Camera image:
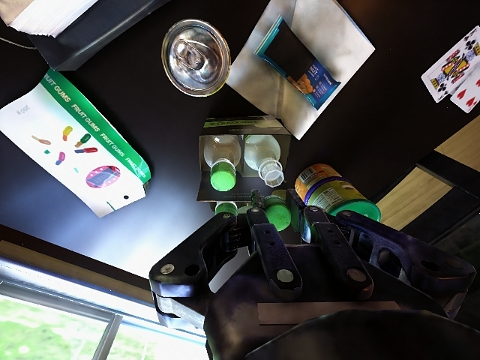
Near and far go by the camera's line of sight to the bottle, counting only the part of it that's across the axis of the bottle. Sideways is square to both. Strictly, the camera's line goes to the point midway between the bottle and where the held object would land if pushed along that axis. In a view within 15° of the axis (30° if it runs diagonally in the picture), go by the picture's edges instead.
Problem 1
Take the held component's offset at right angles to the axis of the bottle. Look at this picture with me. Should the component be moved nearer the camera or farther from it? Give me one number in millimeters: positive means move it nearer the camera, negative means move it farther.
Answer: +5.5 mm
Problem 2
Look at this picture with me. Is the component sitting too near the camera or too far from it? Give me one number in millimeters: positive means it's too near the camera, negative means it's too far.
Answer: -5.5 mm
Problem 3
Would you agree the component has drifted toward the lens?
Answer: No
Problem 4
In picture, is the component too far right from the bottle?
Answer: No
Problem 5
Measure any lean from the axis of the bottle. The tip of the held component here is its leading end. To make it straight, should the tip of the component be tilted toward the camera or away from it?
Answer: The tip should be tilted 17° toward the camera.
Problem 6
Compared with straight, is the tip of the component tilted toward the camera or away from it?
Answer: The tip is tilted 17° away from the camera.
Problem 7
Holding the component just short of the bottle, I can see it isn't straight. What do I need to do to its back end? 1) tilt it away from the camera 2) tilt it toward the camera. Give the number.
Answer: 1
